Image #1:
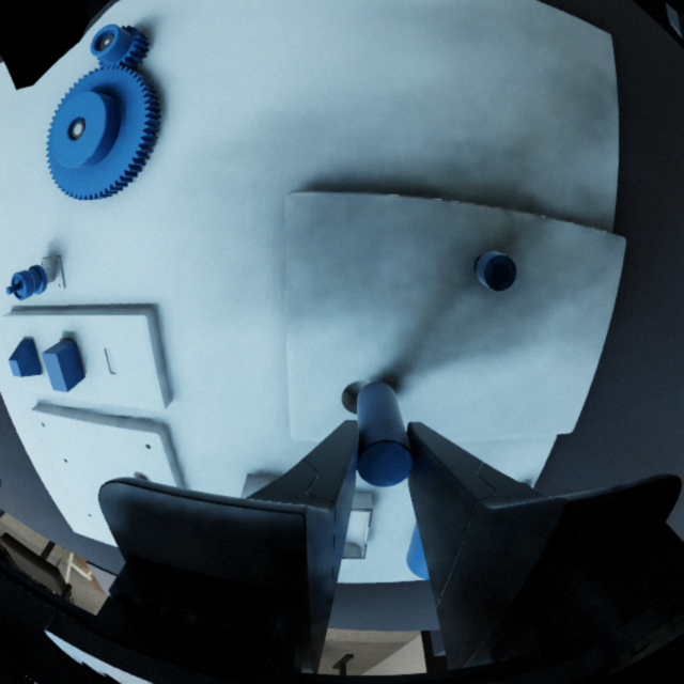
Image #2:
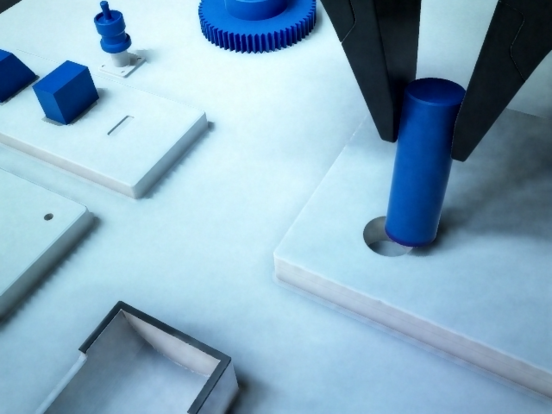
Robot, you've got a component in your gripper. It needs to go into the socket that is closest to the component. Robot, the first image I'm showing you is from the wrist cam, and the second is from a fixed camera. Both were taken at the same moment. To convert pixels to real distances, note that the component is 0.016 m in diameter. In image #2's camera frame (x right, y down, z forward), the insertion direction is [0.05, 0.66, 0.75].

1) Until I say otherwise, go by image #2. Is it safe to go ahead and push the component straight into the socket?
Not yet. Tilt the component's rear end 11° closer to the camera, pivoting on its leading end. Move the component 6.1 mm left. Then push it straight in.
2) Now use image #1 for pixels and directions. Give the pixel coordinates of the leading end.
(376, 399)
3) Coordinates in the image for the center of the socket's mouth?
(361, 398)
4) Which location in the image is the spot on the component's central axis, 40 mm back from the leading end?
(383, 449)
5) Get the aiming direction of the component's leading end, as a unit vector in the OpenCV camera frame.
[0.04, -0.22, 0.98]
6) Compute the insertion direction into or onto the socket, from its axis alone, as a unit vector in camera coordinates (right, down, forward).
[0.00, -0.39, 0.92]
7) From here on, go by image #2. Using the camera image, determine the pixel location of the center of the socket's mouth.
(389, 235)
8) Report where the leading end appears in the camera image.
(410, 231)
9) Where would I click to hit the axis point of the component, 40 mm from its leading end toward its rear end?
(430, 120)
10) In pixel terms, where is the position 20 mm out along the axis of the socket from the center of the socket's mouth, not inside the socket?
(396, 193)
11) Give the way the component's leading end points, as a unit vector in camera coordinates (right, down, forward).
[0.01, 0.78, 0.62]
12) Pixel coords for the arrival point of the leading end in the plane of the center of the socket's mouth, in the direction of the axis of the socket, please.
(408, 238)
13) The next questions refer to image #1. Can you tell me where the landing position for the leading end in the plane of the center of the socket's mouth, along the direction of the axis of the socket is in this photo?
(375, 395)
